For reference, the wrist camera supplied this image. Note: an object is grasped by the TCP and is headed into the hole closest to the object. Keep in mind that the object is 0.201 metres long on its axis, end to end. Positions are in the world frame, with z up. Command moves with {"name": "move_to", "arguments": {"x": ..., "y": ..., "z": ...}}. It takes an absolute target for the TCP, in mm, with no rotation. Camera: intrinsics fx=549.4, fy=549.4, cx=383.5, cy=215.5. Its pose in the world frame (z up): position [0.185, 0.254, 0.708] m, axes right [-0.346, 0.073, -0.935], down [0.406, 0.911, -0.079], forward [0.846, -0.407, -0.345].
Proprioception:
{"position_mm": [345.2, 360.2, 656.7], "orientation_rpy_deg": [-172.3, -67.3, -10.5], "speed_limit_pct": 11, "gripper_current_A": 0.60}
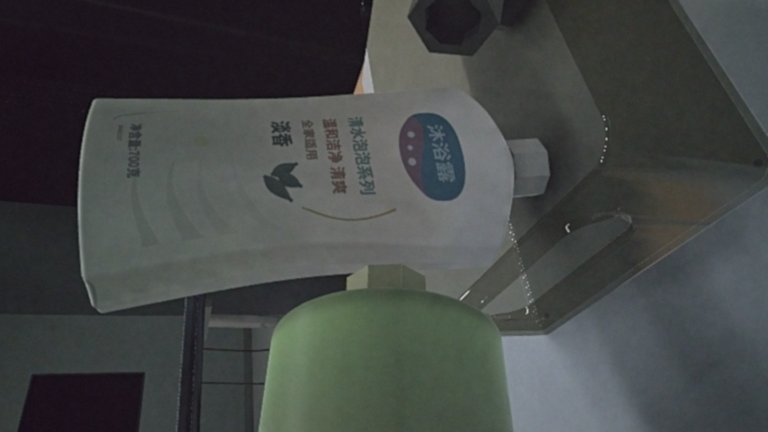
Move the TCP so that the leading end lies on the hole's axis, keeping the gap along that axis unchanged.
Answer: {"name": "move_to", "arguments": {"x": 338.0, "y": 358.6, "z": 658.7}}
